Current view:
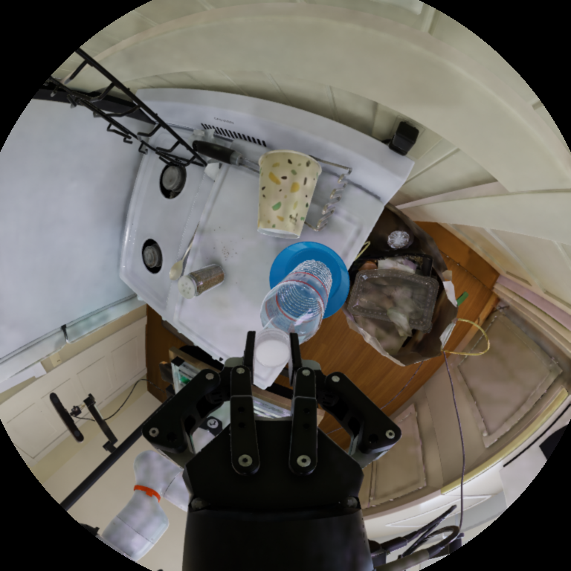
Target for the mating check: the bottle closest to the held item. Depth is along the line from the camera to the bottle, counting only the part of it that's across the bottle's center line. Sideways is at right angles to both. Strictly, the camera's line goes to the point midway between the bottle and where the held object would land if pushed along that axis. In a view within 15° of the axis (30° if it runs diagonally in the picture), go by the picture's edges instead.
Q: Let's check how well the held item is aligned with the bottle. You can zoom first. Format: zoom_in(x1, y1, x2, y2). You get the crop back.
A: zoom_in(210, 290, 310, 390)
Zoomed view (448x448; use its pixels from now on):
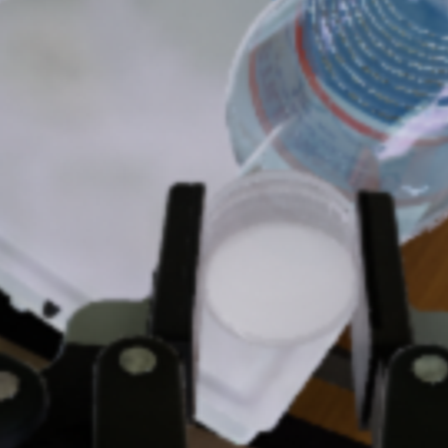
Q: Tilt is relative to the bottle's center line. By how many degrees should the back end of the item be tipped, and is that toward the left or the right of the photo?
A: 18°, toward the left.
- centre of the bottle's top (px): (295, 210)
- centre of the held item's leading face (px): (279, 238)
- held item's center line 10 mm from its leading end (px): (280, 271)
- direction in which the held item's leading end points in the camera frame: [-0.07, -0.32, 0.95]
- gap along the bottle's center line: 9.1 mm
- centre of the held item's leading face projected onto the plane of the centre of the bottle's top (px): (295, 213)
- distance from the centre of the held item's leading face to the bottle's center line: 0.7 mm
